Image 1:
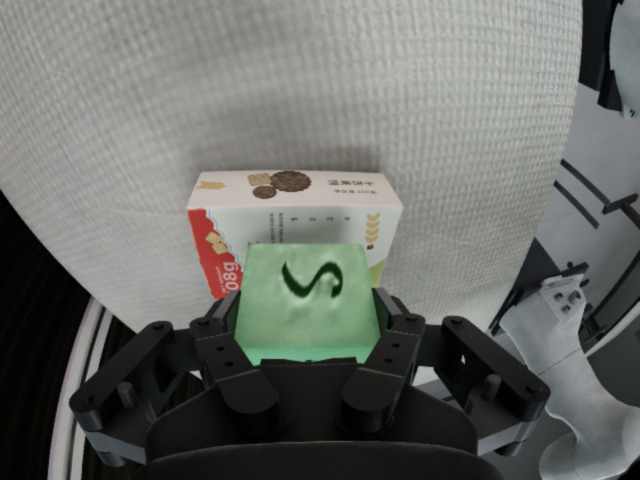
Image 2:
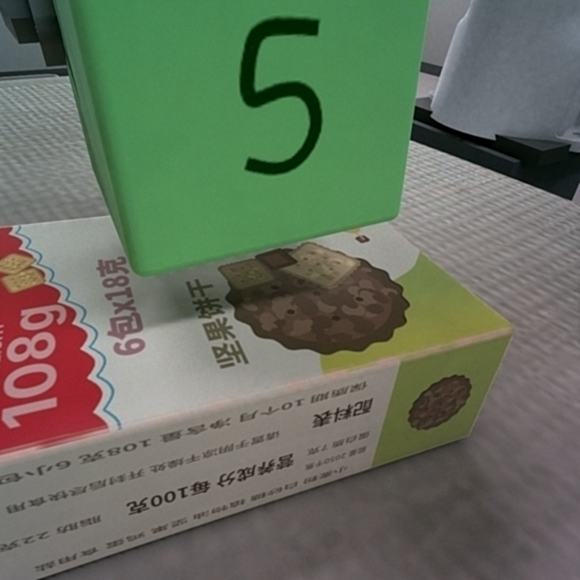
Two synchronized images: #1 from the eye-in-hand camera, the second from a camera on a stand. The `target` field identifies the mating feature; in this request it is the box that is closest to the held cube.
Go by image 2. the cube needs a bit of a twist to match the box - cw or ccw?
cw

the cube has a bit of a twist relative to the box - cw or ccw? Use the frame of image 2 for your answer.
ccw

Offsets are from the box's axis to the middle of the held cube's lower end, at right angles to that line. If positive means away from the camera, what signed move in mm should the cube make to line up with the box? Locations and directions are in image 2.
-7.1 mm

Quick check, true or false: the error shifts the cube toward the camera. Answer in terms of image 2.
False

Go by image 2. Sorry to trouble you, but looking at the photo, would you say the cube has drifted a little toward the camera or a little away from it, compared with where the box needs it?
away

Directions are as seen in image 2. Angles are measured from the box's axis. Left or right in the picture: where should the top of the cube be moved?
Right

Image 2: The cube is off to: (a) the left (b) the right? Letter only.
b
